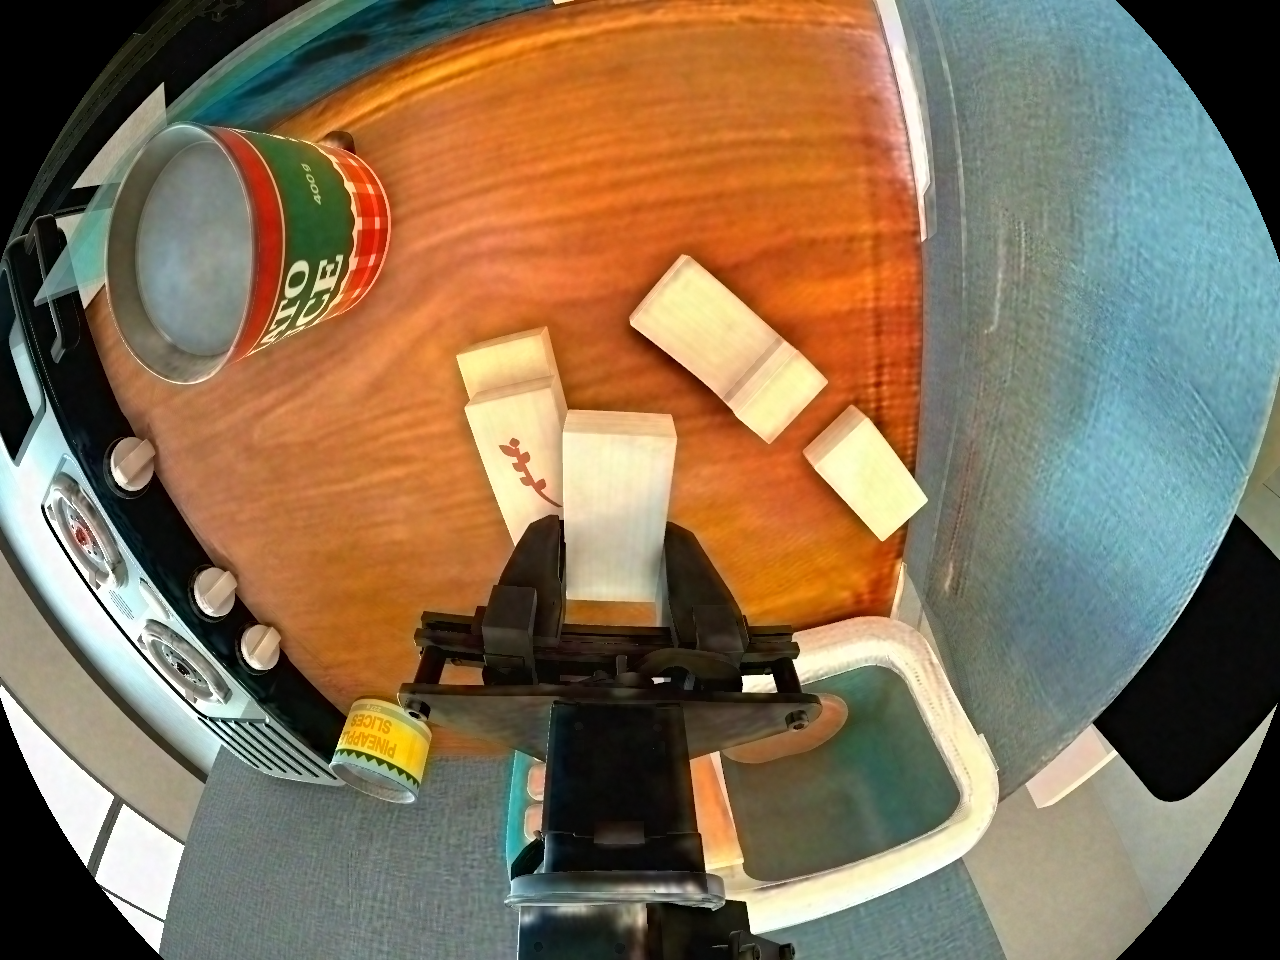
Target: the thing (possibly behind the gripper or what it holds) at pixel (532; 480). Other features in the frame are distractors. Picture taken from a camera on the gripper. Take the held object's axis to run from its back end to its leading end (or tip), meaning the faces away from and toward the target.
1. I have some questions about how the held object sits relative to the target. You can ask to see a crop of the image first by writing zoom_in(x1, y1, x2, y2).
zoom_in(360, 230, 810, 680)
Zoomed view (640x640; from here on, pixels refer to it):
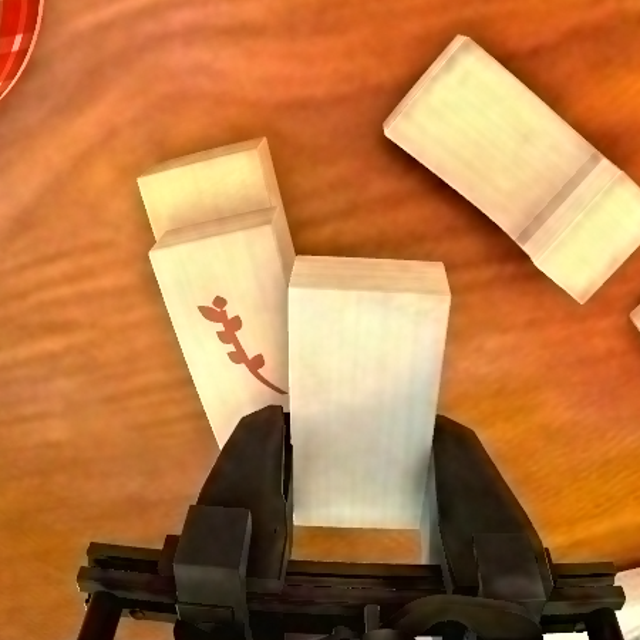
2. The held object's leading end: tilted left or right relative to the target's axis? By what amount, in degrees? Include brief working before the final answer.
Leading end at (362, 384)
10 mm back along its center line: (362, 412)
If it were straight, that would be at (363, 410)
The difference has a component of 0.4 px left
At about 4.81 px/mm, that's 0.4 / 4.81 = 0.1 mm
Its back end leans asin(0.1 / 10) = 1° that way, so its leading end points right
Final answer: 1° right
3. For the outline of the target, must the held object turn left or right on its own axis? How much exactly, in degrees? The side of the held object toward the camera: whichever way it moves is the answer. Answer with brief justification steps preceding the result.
Across its leading end, its midline runs from (296, 382) to (428, 387)
Matched to the target, that would run from (298, 395) to (428, 374)
So it's rolled about 14° right
Final answer: 14° left
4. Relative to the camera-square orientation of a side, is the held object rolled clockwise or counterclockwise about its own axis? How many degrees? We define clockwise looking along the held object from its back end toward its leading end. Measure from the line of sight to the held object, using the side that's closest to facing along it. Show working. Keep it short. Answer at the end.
Across its leading end, its midline runs from (296, 382) to (428, 387)
Square to the camera, that would run from (296, 384) to (428, 385)
So it's rolled about 2° clockwise
Final answer: 2° clockwise
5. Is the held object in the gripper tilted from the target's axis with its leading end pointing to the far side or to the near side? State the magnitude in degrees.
2° to the near side
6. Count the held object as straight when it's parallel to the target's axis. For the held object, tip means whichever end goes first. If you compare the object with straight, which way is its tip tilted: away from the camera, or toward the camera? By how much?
Toward the camera, 2 degrees
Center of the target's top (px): (244, 356)
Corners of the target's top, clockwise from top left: (145, 251), (273, 222), (334, 447), (224, 464)
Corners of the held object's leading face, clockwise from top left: (295, 254), (443, 261), (416, 487), (298, 483)
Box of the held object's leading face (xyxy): [295, 254, 443, 487]
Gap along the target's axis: 11.7 mm
